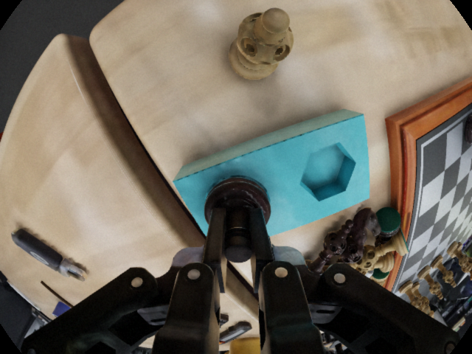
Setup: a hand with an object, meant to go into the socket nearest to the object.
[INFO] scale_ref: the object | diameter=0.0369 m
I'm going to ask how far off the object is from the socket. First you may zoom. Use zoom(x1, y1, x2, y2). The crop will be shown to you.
zoom(160, 120, 300, 260)
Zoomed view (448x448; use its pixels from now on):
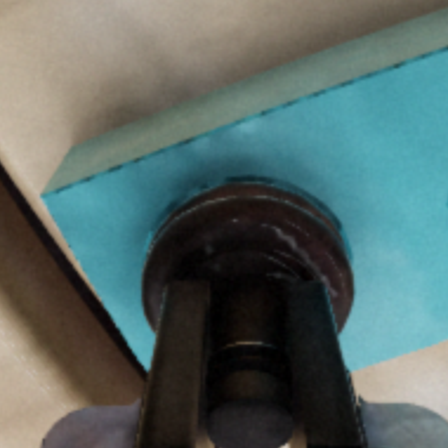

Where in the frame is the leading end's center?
(247, 269)

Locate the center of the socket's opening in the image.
(247, 273)

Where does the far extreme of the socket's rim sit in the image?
(249, 354)

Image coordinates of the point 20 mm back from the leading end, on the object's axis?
(248, 341)

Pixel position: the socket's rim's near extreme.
(245, 175)

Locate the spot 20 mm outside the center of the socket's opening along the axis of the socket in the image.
(248, 343)

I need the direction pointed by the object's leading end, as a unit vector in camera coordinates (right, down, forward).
[0.00, -0.43, 0.90]

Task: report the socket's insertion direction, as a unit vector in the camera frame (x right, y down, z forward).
[-0.01, -0.43, 0.90]

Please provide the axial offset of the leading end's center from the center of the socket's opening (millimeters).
2.4

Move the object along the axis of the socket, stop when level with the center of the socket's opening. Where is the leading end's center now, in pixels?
(246, 262)

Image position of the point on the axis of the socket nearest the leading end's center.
(247, 281)

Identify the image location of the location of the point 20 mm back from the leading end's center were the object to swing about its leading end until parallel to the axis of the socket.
(248, 341)

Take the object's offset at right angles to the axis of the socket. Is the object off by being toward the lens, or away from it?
Toward the lens, 2.5 mm.
